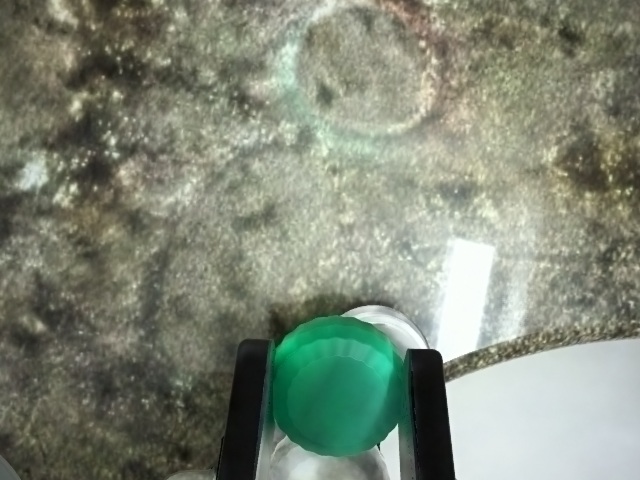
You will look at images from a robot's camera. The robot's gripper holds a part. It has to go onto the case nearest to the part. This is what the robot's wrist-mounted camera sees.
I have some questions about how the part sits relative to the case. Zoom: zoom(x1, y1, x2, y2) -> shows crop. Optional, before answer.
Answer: zoom(120, 160, 440, 480)
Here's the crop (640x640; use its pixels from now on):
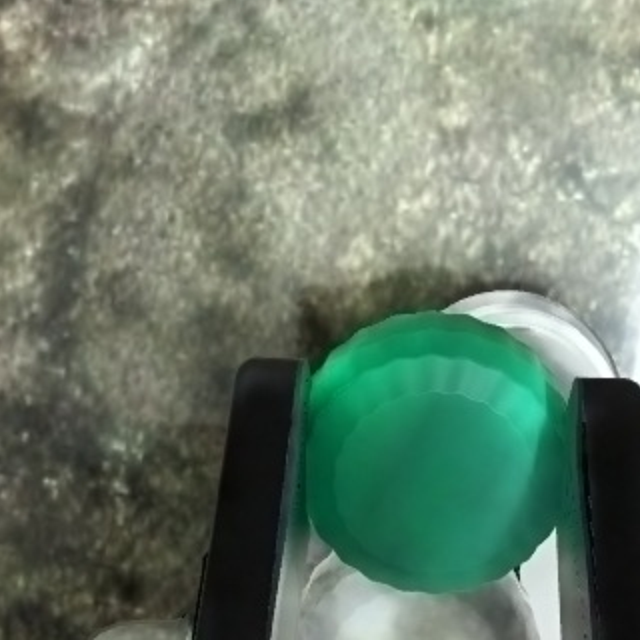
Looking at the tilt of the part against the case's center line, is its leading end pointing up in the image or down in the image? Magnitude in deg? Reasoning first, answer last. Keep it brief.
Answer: Leading end at (432, 438)
10 mm back along its center line: (434, 483)
If it were straight, that would be at (434, 462)
The difference has a component of 22.1 px down in the image
At about 9.32 px/mm, that's 22.1 / 9.32 = 2.4 mm
Its tail end leans asin(2.4 / 10) = 14° that way, so its leading end points up in the image
So: up, 14 degrees
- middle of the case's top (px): (513, 421)
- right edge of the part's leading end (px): (570, 438)
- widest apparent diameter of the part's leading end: 276 px
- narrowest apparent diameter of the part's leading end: 250 px
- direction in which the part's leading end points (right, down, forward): [0.01, -0.24, 0.97]
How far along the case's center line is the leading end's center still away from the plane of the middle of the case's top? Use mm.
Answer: Can't tell exactly when looking along the axis: probably 2 to 17 mm. A look from the side would settle it.
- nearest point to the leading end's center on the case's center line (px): (519, 436)
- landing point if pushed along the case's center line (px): (431, 422)
